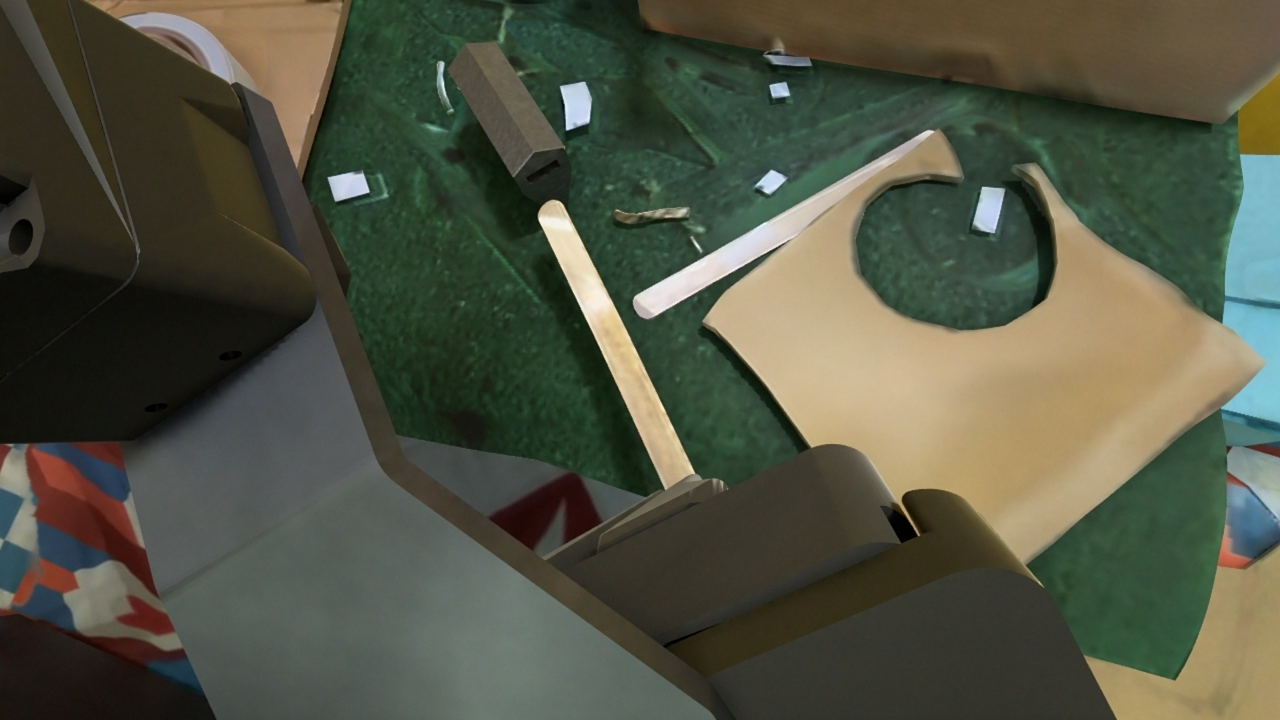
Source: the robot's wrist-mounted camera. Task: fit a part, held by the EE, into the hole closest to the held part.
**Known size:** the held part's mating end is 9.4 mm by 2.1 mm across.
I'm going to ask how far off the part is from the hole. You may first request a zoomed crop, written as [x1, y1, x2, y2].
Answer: [430, 140, 620, 330]
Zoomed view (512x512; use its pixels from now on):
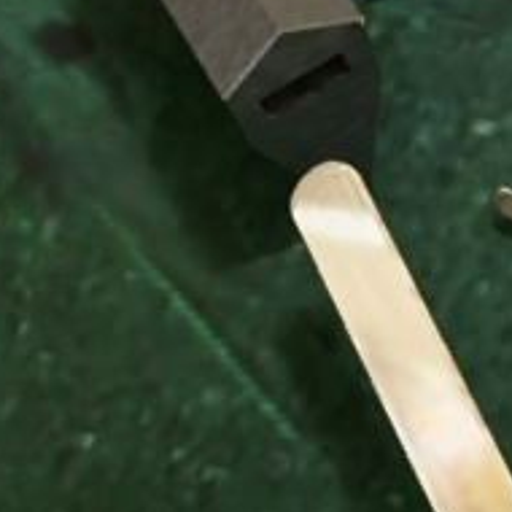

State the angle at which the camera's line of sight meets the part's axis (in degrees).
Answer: 56°

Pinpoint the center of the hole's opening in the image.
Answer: (306, 85)

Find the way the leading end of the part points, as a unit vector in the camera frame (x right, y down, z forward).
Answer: [-0.42, -0.86, 0.30]

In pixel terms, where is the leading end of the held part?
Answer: (315, 174)

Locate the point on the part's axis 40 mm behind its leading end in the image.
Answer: (449, 457)

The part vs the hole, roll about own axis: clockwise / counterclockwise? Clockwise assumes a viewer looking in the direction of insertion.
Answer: counterclockwise

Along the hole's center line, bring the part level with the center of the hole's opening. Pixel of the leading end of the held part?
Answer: (275, 109)

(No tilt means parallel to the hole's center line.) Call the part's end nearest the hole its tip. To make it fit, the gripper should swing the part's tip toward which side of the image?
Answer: Left

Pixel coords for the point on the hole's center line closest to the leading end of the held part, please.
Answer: (347, 150)

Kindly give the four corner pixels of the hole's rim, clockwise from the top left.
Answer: (258, 100), (343, 50), (352, 71), (269, 120)

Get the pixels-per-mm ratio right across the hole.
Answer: 8.4

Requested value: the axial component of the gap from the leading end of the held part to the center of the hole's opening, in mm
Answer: 10.4 mm
